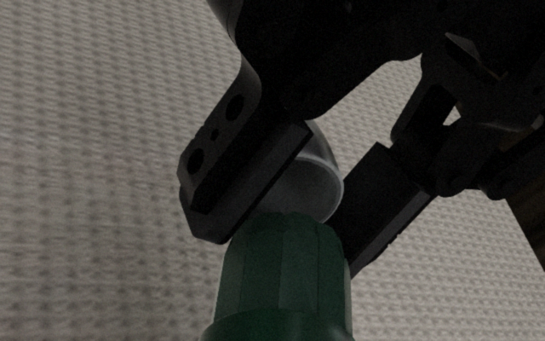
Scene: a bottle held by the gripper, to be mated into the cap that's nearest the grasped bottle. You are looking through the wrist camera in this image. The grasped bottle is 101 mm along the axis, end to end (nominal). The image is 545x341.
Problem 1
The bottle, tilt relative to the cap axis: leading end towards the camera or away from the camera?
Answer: Away
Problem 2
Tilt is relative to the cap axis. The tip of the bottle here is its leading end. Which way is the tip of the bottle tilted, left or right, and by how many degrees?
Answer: Right, 14.1 degrees
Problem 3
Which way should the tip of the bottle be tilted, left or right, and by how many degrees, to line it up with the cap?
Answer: Left, 14.1 degrees
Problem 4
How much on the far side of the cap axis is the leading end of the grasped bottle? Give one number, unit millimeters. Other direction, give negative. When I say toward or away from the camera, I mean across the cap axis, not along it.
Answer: 3.3
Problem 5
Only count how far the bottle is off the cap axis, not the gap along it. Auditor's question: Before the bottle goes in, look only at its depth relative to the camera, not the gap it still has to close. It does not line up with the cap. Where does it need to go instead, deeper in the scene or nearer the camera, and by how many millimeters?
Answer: Nearer the camera, 3.3 mm
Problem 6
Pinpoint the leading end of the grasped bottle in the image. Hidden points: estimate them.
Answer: (286, 249)
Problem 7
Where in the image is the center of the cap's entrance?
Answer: (276, 203)
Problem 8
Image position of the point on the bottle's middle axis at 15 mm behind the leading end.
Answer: (283, 296)
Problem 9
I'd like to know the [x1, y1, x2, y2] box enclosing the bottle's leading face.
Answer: [229, 209, 343, 284]
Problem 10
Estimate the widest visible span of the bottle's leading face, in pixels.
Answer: 114
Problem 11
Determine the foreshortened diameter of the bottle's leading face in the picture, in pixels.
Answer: 74
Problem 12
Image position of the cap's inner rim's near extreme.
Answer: (265, 162)
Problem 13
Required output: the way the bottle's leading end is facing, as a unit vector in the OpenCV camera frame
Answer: [0.07, -0.67, 0.74]
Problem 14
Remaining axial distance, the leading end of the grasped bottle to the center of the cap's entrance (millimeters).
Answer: 13.1 mm
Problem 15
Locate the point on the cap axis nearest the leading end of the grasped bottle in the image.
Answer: (286, 241)
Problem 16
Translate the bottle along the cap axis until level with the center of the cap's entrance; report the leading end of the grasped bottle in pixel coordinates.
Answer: (276, 210)
